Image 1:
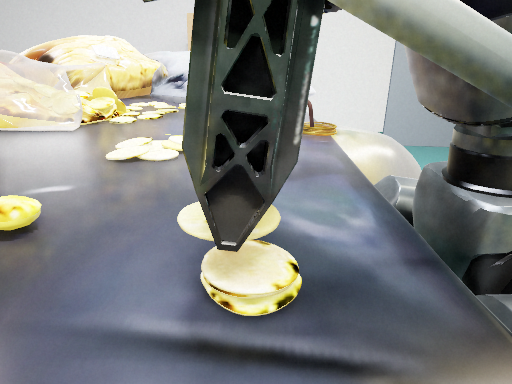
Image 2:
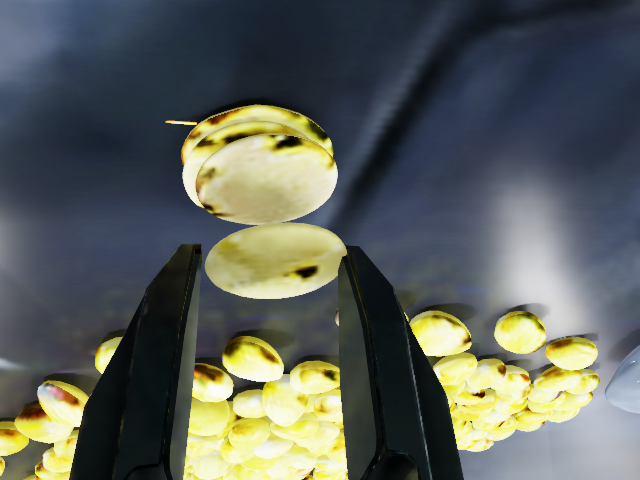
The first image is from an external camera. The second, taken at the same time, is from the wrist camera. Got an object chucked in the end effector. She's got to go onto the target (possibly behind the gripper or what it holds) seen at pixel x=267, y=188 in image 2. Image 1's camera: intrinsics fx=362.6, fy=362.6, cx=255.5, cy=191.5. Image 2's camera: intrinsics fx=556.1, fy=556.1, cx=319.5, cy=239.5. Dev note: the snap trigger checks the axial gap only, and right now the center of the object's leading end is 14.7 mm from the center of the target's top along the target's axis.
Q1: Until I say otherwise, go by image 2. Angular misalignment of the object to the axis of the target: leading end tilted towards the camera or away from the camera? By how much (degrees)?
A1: 1° towards
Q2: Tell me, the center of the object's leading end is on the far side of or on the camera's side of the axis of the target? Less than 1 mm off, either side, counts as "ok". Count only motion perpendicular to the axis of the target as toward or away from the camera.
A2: Far side
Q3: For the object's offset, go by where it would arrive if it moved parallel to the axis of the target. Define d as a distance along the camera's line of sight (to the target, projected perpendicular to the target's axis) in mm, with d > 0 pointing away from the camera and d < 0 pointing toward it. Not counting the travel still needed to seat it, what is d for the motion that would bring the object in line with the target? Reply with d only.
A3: -7.3
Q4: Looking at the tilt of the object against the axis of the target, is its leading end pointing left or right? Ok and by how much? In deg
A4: 1° right
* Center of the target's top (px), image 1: x=250, y=259
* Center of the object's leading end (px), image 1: x=229, y=221
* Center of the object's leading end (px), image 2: x=276, y=256
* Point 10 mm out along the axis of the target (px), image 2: x=271, y=223
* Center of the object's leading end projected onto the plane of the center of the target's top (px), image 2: x=270, y=206
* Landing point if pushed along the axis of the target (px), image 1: x=229, y=261
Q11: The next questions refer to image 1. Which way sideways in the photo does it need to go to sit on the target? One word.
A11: right
